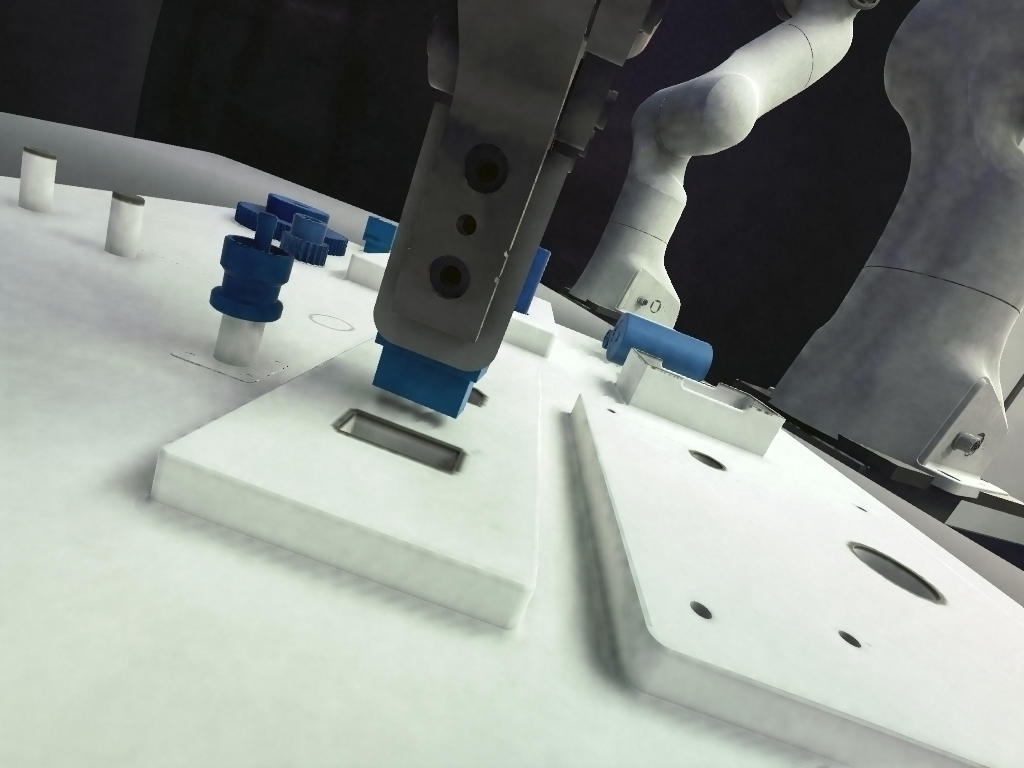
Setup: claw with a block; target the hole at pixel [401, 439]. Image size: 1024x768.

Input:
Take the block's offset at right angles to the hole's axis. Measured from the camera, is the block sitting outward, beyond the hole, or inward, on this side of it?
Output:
Outward
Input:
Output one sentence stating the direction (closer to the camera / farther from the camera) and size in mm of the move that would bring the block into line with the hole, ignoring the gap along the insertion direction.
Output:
Move it 14.0 mm closer to the camera.
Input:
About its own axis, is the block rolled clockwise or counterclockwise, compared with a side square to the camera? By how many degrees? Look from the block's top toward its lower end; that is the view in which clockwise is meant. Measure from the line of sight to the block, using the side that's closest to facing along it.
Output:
Clockwise, 11°
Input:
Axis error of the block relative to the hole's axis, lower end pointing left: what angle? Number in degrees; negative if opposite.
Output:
0
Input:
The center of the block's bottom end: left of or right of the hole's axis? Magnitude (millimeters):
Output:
Right, 0.5 mm
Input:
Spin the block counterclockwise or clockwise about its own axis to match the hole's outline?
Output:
Counterclockwise
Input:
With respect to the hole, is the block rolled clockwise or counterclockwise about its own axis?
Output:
Clockwise
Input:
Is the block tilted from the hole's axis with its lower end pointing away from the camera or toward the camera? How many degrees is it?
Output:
0°
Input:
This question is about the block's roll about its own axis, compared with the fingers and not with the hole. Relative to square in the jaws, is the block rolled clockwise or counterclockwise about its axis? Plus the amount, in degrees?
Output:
Clockwise, 5°
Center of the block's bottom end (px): [419, 397]
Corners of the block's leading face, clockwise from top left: [371, 384], [384, 377], [463, 410], [456, 419]
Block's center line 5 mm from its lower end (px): [426, 375]
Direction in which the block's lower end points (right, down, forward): [-0.36, 0.89, 0.27]
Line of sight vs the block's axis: 69°
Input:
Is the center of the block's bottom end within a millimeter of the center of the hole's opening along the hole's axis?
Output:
No
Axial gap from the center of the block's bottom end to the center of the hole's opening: 3.1 mm
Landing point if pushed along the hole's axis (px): [414, 411]
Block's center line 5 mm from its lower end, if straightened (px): [427, 375]
